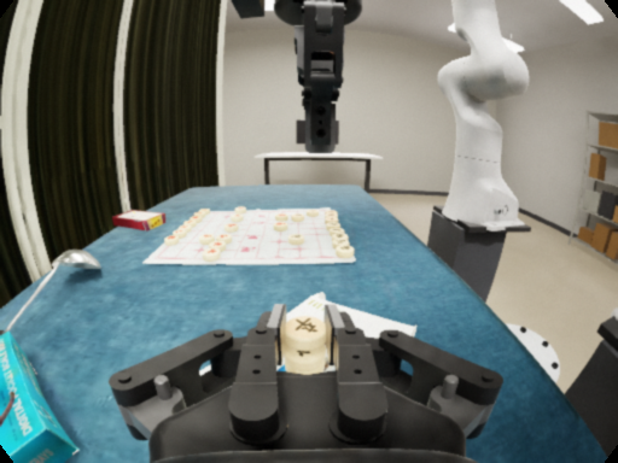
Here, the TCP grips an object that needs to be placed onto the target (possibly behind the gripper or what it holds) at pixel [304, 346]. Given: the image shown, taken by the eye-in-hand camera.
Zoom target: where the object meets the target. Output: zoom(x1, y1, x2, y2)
zoom(230, 260, 360, 390)
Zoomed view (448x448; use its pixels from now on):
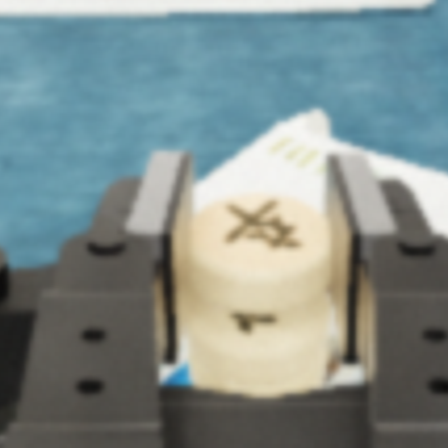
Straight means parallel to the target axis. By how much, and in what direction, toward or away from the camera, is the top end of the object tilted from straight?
5.6° away from the camera
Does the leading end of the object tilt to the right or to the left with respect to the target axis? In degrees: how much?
0.5° left
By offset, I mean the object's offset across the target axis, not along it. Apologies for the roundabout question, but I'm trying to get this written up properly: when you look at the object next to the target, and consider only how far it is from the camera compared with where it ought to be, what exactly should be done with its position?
Move it closer to the camera
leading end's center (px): (259, 273)
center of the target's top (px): (257, 299)
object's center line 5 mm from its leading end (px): (259, 251)
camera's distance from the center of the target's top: 15.9 cm
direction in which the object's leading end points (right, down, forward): [-0.01, 0.97, 0.25]
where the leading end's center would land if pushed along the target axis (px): (259, 284)
